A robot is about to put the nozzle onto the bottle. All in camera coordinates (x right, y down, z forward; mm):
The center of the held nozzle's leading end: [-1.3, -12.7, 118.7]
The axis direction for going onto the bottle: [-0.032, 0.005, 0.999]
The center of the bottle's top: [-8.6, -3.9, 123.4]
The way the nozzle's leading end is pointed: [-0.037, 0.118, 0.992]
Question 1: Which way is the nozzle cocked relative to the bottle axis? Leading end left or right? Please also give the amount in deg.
0°

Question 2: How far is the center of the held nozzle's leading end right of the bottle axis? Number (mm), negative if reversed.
7.1

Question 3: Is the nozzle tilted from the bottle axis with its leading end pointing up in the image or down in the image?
Down

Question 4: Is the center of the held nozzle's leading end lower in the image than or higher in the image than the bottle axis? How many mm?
Higher, 8.8 mm
